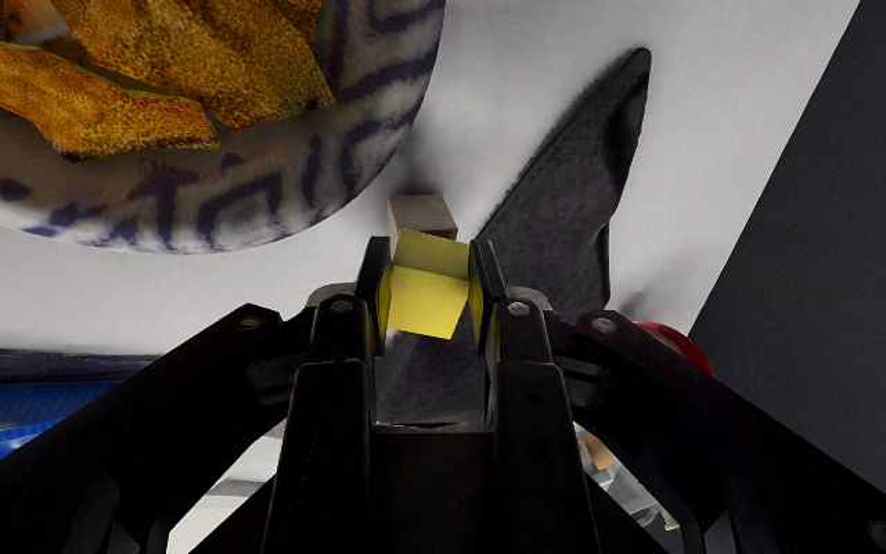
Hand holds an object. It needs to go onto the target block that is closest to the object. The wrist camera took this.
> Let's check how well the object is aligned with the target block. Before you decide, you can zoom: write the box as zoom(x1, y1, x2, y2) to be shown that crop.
zoom(360, 180, 500, 320)
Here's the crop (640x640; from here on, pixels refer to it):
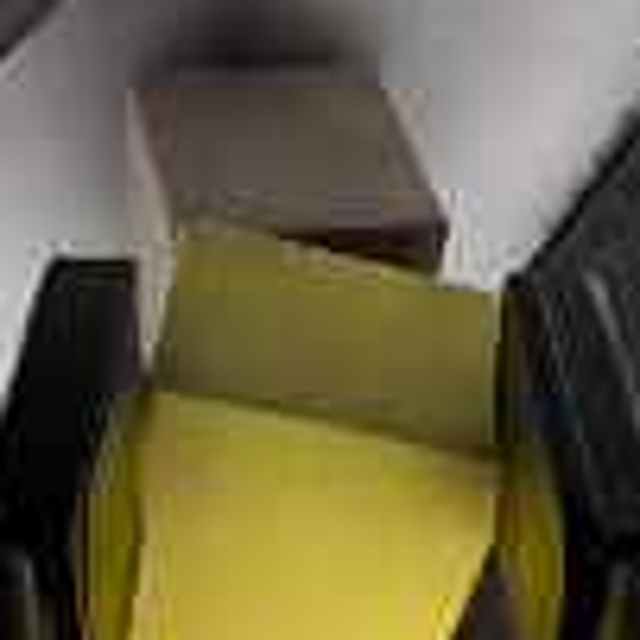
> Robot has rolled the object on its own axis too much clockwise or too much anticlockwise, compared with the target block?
clockwise
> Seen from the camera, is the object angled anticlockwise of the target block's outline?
No
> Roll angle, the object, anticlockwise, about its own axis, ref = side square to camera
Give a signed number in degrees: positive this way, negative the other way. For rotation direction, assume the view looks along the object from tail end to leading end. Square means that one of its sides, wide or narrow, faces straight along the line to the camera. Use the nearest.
-15
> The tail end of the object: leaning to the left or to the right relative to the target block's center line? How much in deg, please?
11 degrees left
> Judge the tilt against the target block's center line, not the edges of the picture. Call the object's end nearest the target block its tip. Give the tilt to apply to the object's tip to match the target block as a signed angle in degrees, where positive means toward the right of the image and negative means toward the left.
-11°
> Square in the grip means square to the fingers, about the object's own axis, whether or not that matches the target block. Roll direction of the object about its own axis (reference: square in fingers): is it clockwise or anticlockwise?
Clockwise
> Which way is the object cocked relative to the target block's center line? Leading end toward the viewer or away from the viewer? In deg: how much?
15 degrees away
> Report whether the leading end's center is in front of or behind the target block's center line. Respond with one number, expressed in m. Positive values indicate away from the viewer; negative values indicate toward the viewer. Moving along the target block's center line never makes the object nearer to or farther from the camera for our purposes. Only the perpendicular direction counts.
0.0011
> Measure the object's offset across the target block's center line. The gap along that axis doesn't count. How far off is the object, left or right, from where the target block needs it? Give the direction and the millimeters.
2.3 mm left
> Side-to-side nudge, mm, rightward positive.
2.3 mm
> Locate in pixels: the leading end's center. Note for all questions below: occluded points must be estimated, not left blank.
(304, 386)
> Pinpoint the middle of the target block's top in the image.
(304, 322)
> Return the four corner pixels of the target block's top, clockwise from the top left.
(173, 236), (455, 222), (417, 396), (158, 418)
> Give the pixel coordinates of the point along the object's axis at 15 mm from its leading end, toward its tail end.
(304, 477)
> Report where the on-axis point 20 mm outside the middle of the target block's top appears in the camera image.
(362, 464)
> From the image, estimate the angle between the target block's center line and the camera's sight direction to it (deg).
42
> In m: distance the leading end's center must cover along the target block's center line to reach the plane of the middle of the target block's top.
0.0071 m
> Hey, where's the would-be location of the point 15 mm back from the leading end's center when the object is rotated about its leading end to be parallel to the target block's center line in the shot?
(347, 497)
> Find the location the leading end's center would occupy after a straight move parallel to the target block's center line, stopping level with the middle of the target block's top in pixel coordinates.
(285, 339)
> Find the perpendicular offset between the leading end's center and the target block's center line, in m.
0.0025
